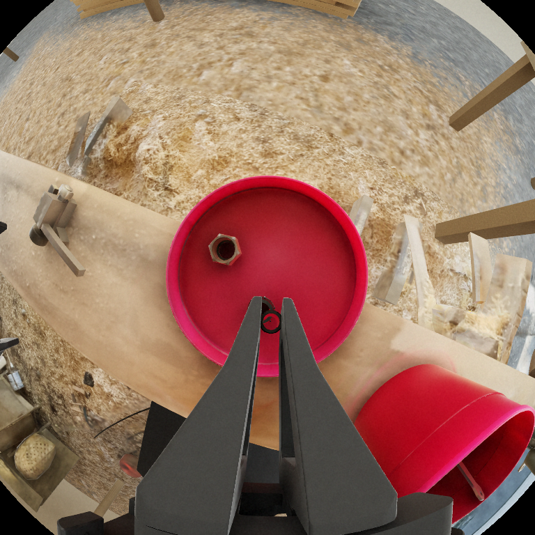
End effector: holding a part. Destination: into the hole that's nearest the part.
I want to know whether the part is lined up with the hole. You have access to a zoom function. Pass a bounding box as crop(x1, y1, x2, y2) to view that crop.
crop(210, 270, 310, 370)
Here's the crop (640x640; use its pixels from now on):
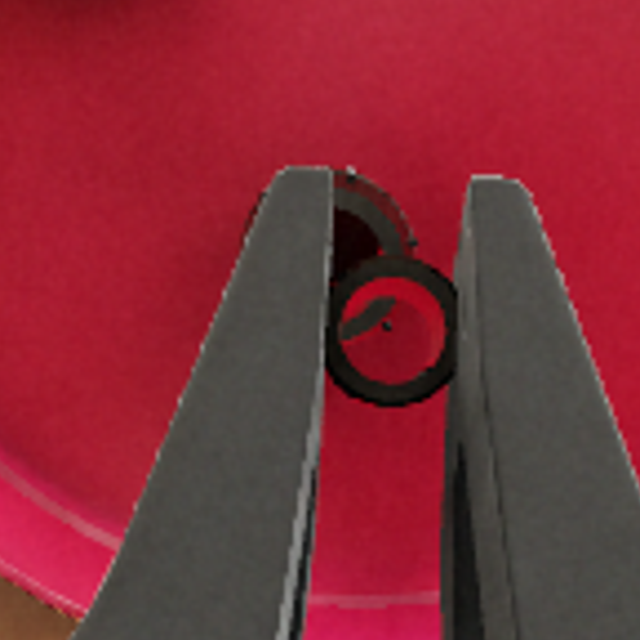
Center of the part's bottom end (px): (386, 341)
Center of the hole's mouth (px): (325, 265)
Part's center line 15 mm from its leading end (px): (392, 330)
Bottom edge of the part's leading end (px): (386, 408)
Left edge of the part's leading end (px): (319, 341)
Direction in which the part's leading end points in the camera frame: [-0.02, 0.28, 0.96]
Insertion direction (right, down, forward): [0.01, -0.01, 1.00]
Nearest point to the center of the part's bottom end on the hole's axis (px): (314, 321)
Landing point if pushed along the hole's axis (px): (385, 282)
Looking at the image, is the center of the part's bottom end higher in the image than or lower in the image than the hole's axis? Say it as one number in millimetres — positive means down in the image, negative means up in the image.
1.5
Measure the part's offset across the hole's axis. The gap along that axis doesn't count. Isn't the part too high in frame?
No
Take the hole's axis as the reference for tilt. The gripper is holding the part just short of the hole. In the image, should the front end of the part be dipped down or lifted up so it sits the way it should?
up
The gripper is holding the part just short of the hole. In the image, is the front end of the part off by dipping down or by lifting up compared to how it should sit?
down
